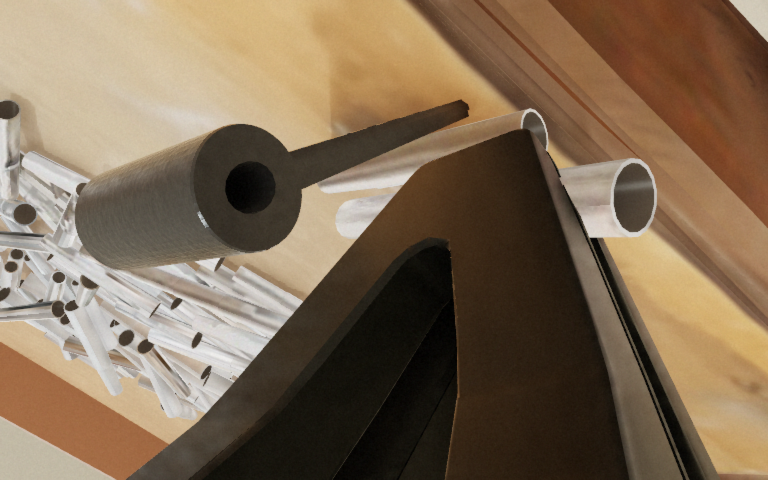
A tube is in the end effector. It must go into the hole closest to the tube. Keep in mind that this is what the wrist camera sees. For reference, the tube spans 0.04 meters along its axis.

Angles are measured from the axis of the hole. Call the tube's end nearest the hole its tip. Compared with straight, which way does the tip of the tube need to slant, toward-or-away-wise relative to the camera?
Toward the camera

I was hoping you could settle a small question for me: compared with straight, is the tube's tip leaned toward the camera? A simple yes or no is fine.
No

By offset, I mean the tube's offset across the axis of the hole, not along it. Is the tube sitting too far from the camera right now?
Yes

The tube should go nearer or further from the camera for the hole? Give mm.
Nearer, 6 mm.

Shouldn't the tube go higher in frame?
Yes

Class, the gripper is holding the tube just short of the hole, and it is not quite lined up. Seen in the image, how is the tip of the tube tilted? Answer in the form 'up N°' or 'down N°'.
up 3.1°

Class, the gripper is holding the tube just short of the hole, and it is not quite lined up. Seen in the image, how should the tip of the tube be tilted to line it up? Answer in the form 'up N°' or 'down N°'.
down 3.1°
